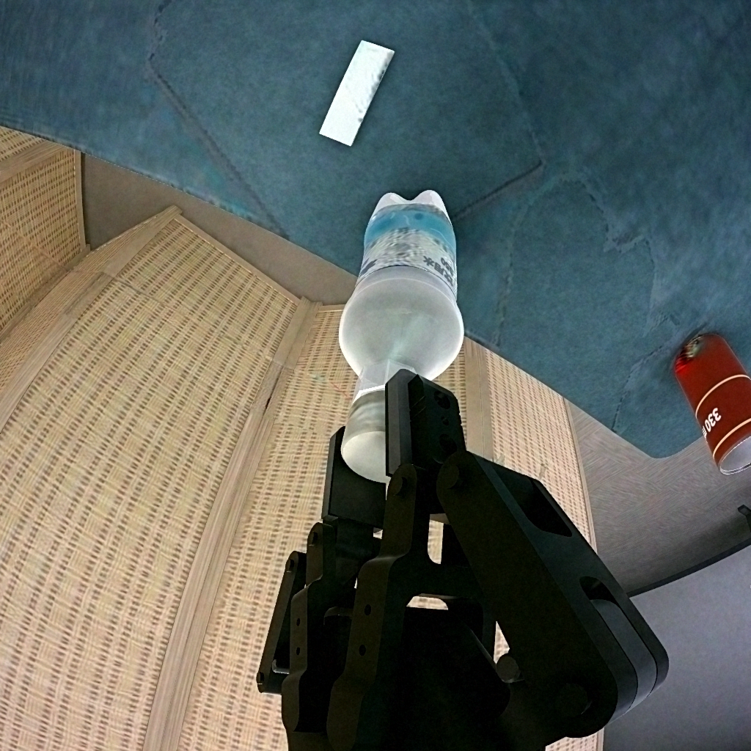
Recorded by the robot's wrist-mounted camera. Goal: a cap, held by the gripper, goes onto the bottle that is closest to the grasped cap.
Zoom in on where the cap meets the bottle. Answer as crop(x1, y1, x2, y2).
crop(290, 330, 440, 480)
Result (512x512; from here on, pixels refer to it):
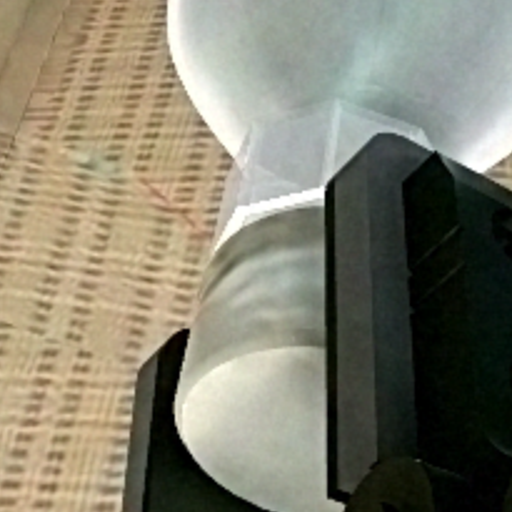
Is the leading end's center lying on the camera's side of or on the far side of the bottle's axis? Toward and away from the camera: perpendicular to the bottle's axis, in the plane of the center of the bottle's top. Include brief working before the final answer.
Leading end at (345,315), bottle at (327,271)
Gap along the axis ≈ 5.1 mm
Pushed straight on, it lands at (349,279)
Its miss has a component of 5.0 px away from the camera
Scale that way ≈ 5.85 px/mm
Offset = 5.0 / 5.85 = 0.9 mm
Answer: far side
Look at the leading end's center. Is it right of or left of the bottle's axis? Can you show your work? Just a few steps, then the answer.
Leading end at (345,315), bottle at (327,271)
Gap along the axis ≈ 5.1 mm
Pushed straight on, it lands at (349,279)
Its miss has a component of 23.0 px right
Scale that way ≈ 9.19 px/mm
Offset = 23.0 / 9.19 = 2.5 mm
Answer: right
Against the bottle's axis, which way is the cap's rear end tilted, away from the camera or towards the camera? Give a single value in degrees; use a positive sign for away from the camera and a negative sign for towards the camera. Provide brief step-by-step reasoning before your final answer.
If it were straight, the cap would be seen about 52° from end-on
It's seen about 48° from end-on
Its rear end leans 52 - 48 = 4° towards the camera, so its leading end points away from the camera
Answer: -4
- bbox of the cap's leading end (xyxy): [199, 206, 493, 408]
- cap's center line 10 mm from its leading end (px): (334,388)
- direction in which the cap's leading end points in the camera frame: [0.14, -0.65, 0.75]
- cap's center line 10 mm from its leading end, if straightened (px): (336,393)
